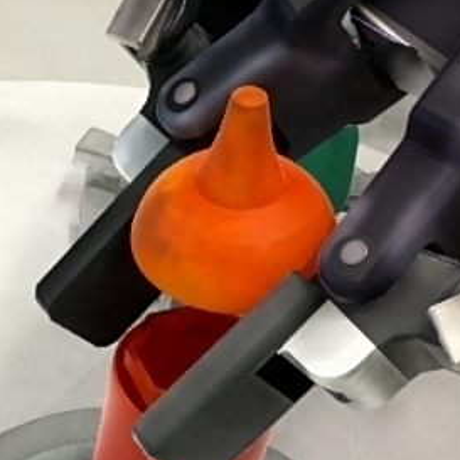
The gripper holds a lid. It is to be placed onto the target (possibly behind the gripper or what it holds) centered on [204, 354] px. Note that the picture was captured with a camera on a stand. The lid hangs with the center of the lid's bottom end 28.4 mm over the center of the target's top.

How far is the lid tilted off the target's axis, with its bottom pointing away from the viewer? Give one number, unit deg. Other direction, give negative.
5.3
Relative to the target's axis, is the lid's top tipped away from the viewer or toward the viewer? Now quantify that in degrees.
toward, 5.3 degrees
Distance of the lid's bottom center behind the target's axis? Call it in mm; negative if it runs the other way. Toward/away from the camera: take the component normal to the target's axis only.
-2
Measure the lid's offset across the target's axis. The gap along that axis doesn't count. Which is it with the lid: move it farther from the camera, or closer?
Move it farther from the camera, 2 mm.
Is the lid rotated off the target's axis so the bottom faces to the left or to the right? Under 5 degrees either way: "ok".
right
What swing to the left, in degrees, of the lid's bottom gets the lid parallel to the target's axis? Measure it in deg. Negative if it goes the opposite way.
6.5
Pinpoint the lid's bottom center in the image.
x=234, y=241
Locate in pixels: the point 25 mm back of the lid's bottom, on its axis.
x=243, y=115
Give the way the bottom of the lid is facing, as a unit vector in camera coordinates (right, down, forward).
[0.02, 0.66, 0.75]
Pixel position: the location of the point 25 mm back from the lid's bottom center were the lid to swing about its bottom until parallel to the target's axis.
x=264, y=110
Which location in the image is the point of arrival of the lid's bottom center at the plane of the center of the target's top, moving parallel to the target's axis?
x=208, y=360
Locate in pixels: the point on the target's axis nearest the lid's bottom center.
x=230, y=234
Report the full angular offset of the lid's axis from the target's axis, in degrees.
8.4 degrees
